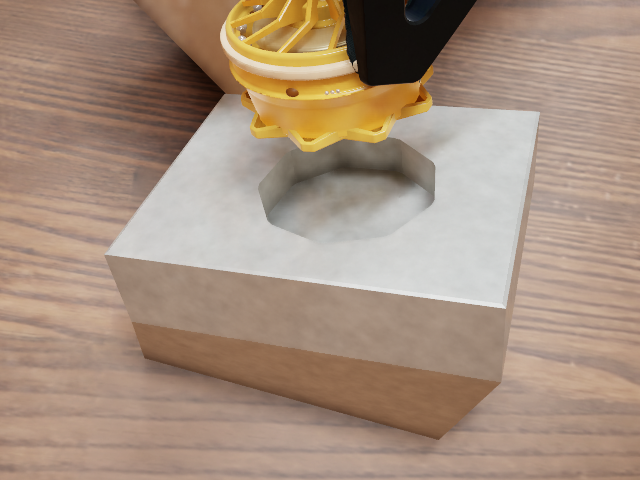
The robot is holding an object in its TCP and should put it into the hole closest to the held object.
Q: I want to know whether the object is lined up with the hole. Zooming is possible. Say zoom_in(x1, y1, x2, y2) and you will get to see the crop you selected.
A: zoom_in(180, 40, 530, 390)
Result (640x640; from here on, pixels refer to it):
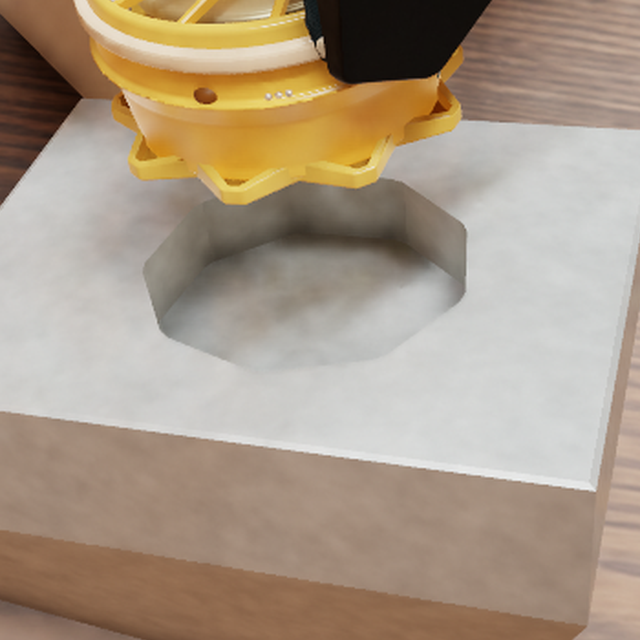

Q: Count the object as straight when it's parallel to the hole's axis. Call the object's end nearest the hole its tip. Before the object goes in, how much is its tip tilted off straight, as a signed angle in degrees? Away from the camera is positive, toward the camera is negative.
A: +2°

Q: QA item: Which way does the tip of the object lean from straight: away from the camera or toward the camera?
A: The tip leans 2° away from the camera.
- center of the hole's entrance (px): (305, 263)

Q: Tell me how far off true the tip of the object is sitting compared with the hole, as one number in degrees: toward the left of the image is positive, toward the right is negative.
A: -2°
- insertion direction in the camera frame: [0.12, 0.75, 0.65]
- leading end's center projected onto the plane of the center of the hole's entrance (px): (307, 264)
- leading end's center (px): (289, 103)
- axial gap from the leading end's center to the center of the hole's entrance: 28.6 mm
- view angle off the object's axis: 59 degrees
